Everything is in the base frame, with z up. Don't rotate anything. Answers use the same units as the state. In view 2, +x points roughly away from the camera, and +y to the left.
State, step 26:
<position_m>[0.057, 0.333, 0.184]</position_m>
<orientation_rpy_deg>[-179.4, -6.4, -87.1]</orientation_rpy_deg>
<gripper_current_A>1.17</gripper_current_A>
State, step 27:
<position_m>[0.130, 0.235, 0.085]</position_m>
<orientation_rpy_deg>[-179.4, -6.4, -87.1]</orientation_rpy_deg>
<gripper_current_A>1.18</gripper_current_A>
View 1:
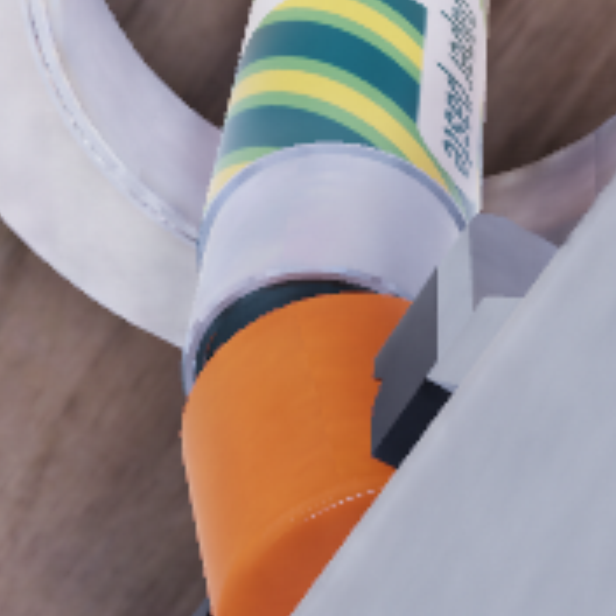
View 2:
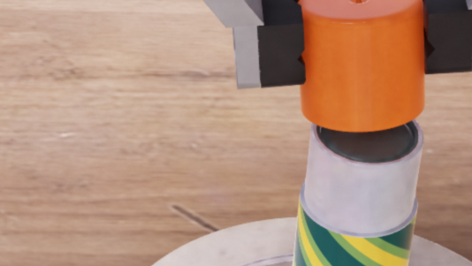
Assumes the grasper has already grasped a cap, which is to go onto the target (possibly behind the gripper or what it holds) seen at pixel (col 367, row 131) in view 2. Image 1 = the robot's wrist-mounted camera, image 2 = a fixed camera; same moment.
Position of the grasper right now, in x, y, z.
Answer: [0.130, 0.235, 0.085]

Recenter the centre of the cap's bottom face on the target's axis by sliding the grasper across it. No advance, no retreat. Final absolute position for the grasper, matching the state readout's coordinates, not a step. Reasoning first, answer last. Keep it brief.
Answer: Now at [0.130, 0.235, 0.085]
Move by [-0.001, -0.002, 0.000]
x: 0.130 - 0.001 = 0.129
y: 0.235 - 0.002 = 0.233
z: 0.085 + 0.000 = 0.085
=> [0.129, 0.233, 0.085]

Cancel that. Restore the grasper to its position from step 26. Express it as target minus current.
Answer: [-0.073, 0.098, 0.099]

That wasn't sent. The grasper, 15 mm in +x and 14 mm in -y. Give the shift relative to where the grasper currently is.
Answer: [0.015, -0.014, 0.000]
